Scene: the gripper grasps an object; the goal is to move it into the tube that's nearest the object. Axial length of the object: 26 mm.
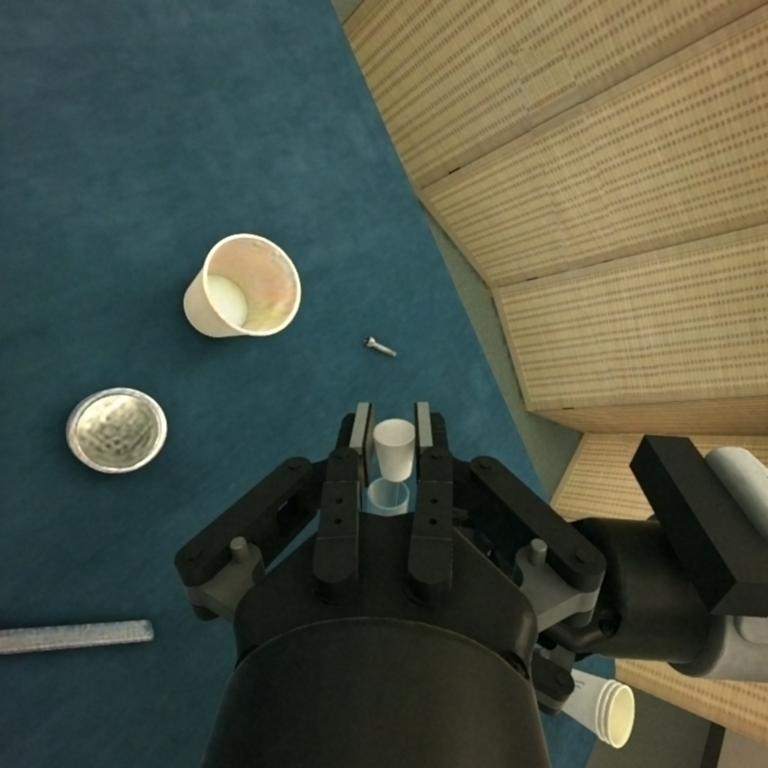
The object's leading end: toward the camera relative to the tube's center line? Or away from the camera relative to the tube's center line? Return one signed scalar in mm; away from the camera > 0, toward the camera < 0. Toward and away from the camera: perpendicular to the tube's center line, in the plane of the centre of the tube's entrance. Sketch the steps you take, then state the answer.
Leading end at x=396, y=471, tube at x=388, y=491
Gap along the axis ≈ 5.8 mm
Pushed straight in, it lands at x=395, y=479
Its miss has a component of 12.8 px away from the camera
Scale that way ≈ 1.49 px/mm
Offset = 12.8 / 1.49 = 8.6 mm
Final answer: 8.6

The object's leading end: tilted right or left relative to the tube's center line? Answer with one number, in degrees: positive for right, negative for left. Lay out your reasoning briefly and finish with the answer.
Leading end at x=396, y=471
20 mm back along its center line: x=394, y=441
If it were straight, that would be at x=398, y=442
The difference has a component of 3.8 px left
At about 2.06 px/mm, that's 3.8 / 2.06 = 1.8 mm
Its rear end leans asin(1.8 / 20) = 5° that way, so its leading end points right
Final answer: 5

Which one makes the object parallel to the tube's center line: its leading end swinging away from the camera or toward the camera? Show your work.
If it were straight, the object would be seen about 44° from end-on
It's seen about 47° from end-on
Its rear end leans 47 - 44 = 3° away from the camera, so its leading end points toward the camera
Final answer: Away
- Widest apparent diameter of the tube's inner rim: 37 px
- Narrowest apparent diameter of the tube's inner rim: 28 px
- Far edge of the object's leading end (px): x=396, y=461
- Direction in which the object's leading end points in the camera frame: [0.04, 0.84, 0.54]
